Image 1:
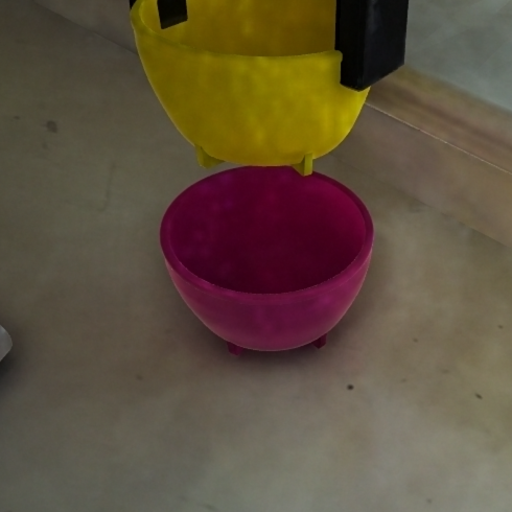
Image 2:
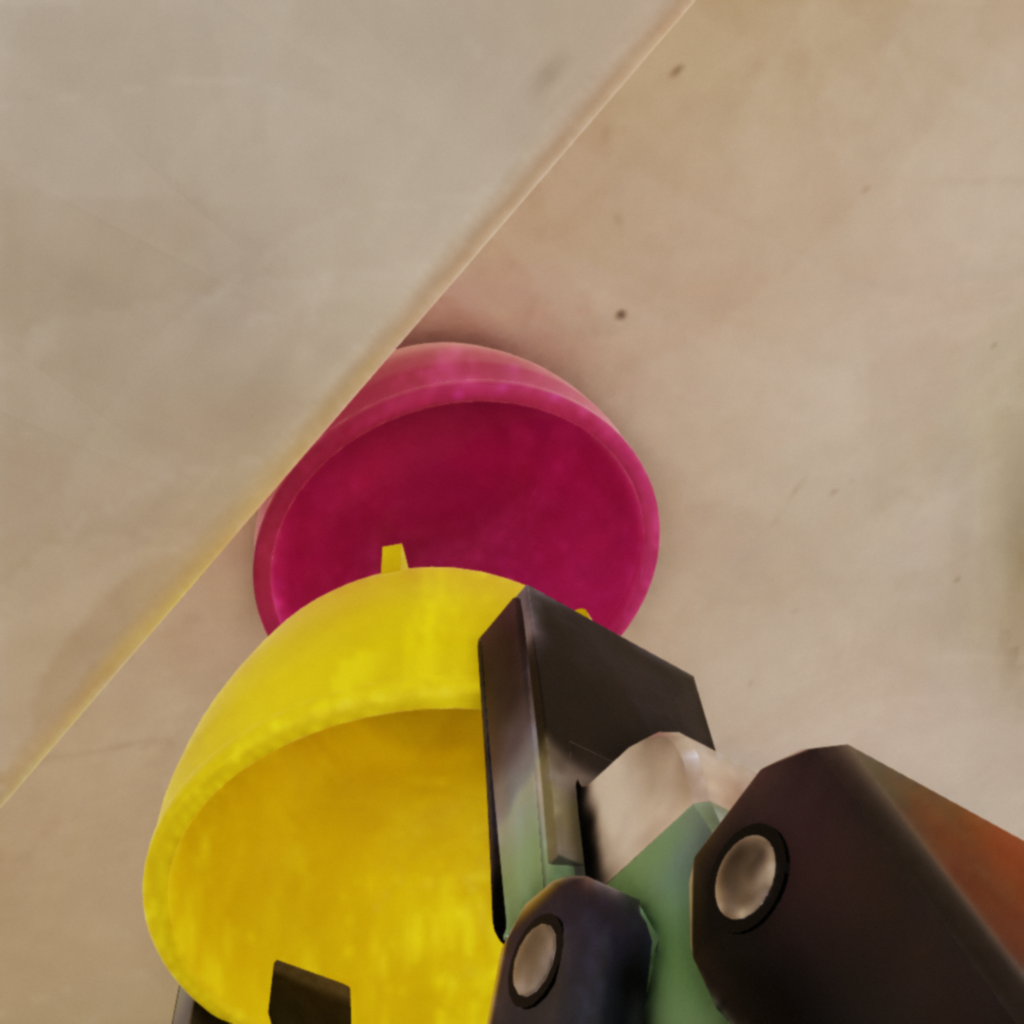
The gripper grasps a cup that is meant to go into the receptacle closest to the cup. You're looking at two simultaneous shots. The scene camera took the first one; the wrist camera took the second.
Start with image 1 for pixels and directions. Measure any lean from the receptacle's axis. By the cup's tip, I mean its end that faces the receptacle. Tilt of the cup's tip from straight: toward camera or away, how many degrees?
Toward, 7°
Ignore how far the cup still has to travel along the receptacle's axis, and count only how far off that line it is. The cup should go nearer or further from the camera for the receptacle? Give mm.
Nearer, 8.6 mm.
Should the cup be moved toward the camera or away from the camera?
toward the camera
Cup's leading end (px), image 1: (267, 139)
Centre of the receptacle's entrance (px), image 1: (269, 225)
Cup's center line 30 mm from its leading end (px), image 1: (260, 30)
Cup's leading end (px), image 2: (429, 683)
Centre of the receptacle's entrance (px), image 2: (464, 571)
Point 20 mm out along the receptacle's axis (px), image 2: (491, 660)
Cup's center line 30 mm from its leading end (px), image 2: (437, 873)
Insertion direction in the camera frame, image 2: [-0.21, -0.54, 0.82]
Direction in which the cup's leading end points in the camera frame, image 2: [-0.08, -0.55, 0.83]
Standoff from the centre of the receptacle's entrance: 23.2 mm
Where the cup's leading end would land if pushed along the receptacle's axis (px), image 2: (403, 576)
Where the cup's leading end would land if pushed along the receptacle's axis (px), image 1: (270, 206)
